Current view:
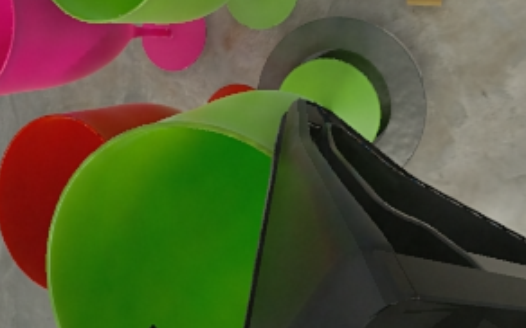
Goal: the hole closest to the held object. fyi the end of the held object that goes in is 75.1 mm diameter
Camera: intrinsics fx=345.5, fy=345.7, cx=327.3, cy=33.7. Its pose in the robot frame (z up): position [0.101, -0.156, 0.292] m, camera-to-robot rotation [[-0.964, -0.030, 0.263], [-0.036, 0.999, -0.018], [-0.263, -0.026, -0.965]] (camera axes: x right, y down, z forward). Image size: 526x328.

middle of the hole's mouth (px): (335, 103)
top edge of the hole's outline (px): (335, 49)
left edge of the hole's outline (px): (284, 101)
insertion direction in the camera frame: [0.26, 0.03, 0.96]
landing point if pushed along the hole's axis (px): (331, 108)
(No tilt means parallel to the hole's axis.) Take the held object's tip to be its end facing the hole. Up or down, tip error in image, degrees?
Up 4°
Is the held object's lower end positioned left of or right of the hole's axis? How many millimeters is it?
left, 3.3 mm
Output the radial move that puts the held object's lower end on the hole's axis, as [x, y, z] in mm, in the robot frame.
[-3.2, -3.5, 0.0]
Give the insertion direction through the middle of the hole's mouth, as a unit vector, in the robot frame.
[0.00, 0.00, -1.00]
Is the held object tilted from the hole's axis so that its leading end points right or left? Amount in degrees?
left, 4°
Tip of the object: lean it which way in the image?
Right
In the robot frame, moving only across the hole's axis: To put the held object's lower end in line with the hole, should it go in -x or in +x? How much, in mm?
-x, 3.2 mm
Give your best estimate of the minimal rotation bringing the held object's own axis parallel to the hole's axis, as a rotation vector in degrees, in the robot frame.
[4, 4, 0]
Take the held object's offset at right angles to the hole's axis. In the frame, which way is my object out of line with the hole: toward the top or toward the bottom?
bottom
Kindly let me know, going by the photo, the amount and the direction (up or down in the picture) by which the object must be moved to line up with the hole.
Up, 3.3 mm
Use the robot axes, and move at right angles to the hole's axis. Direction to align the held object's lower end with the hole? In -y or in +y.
-y
